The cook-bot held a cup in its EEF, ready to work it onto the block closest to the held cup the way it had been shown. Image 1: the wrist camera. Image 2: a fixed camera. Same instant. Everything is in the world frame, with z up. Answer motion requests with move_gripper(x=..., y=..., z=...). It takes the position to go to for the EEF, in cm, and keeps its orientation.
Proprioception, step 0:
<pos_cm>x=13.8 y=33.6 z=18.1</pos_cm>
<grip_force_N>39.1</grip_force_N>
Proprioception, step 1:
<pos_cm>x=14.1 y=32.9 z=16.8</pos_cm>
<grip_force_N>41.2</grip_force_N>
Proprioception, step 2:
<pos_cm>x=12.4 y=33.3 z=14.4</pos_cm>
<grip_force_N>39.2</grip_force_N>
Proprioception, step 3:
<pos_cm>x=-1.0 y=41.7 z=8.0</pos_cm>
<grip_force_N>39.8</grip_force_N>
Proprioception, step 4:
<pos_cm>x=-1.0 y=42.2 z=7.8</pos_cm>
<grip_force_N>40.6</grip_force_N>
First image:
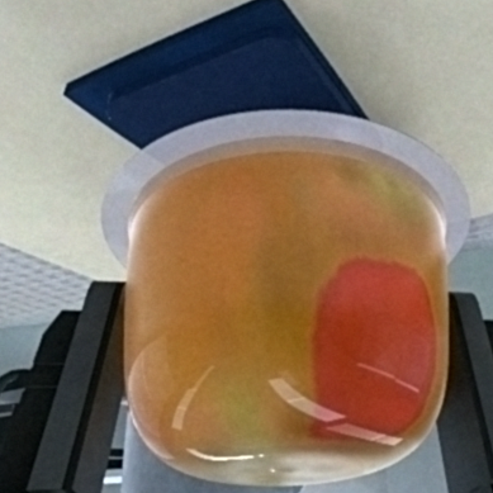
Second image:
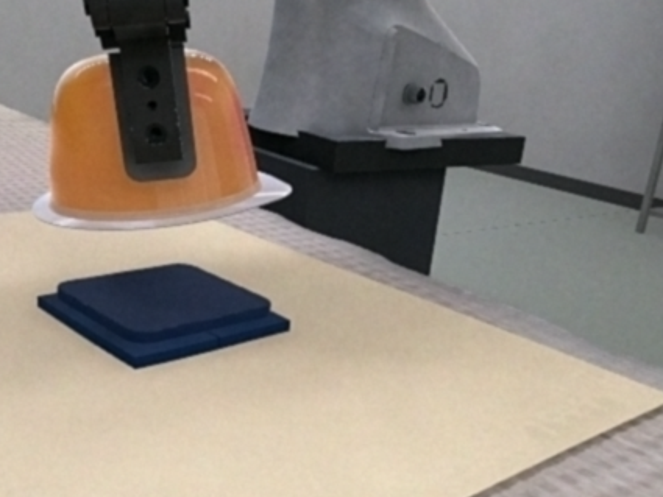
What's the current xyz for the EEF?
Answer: x=-1.0 y=42.2 z=7.8

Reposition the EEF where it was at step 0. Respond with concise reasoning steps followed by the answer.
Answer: Now at x=-1.0 y=42.2 z=7.8
Move by x=14.8 y=-8.6 z=10.3
x: -1.0 + 14.8 = 13.8
y: 42.2 - 8.6 = 33.6
z: 7.8 + 10.3 = 18.1
Final answer: move_gripper(x=13.8, y=33.6, z=18.1)

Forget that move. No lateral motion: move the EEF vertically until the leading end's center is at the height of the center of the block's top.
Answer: move_gripper(x=-1.0, y=42.2, z=4.5)

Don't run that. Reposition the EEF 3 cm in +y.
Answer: move_gripper(x=-1.0, y=45.2, z=7.8)
